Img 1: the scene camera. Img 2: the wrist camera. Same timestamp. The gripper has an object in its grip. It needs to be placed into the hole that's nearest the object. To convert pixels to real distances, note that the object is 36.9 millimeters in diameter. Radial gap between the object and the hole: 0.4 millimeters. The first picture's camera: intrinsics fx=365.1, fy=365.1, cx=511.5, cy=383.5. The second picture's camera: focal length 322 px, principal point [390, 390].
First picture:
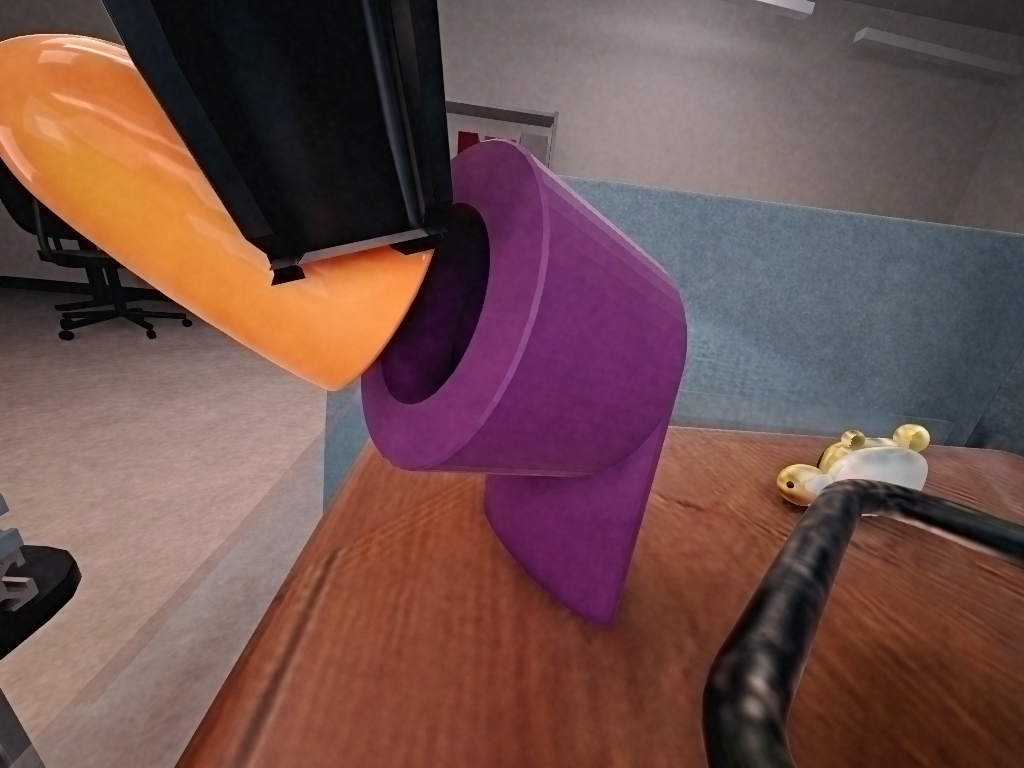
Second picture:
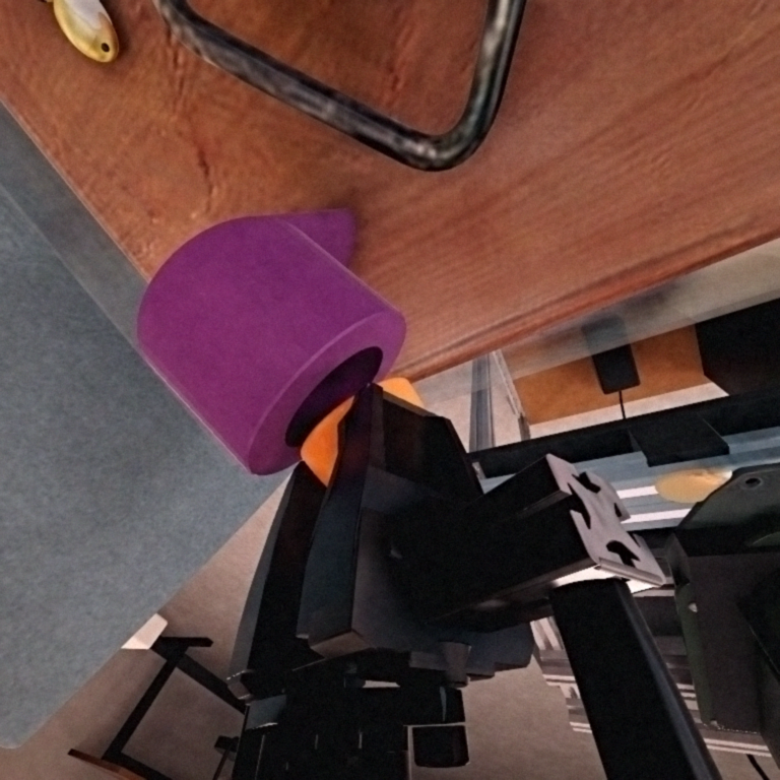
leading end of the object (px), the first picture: [385, 298]
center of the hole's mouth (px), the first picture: [425, 303]
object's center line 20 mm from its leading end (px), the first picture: [259, 226]
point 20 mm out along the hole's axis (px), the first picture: [305, 259]
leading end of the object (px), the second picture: [354, 415]
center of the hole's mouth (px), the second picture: [338, 398]
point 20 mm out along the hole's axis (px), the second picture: [388, 445]
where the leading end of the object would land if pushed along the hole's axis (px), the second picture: [339, 400]
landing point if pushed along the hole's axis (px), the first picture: [418, 310]
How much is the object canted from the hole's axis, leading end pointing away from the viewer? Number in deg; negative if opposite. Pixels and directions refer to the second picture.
5
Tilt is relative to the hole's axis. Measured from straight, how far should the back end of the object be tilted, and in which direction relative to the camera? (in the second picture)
5°, away from the camera
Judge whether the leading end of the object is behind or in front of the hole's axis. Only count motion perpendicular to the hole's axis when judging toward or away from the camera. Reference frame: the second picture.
behind
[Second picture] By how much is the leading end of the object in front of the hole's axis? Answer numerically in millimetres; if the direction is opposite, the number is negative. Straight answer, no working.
-3
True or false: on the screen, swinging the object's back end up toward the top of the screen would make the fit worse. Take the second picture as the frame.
False
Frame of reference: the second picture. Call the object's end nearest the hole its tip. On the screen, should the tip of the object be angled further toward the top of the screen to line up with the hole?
No
